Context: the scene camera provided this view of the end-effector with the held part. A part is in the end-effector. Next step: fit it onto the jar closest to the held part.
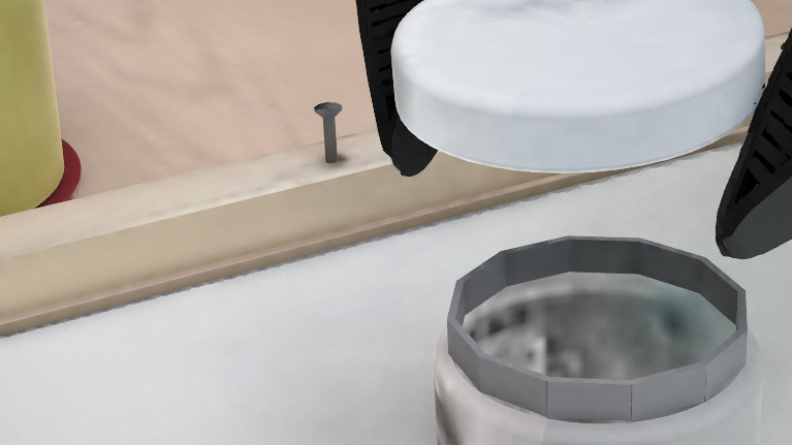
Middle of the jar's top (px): (597, 304)
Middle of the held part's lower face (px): (577, 86)
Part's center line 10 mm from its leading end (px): (575, 29)
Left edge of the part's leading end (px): (395, 93)
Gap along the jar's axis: 0.044 m
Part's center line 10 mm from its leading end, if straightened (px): (578, 28)
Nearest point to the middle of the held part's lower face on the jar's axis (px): (599, 73)
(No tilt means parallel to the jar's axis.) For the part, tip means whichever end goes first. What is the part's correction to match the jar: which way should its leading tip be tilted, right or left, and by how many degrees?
Left, 2 degrees
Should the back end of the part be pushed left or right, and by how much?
Right, 2°
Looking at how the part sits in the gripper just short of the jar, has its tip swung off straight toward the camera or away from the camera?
Its tip has swung 3° away from the camera.
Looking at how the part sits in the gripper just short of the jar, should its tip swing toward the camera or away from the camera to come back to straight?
Its tip should swing 3° toward the camera.
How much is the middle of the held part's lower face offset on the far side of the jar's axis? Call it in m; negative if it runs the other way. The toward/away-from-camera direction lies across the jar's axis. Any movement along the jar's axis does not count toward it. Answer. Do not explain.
-0.005
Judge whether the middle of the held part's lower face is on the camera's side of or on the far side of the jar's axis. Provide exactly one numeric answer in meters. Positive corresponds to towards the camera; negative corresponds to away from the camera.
0.005
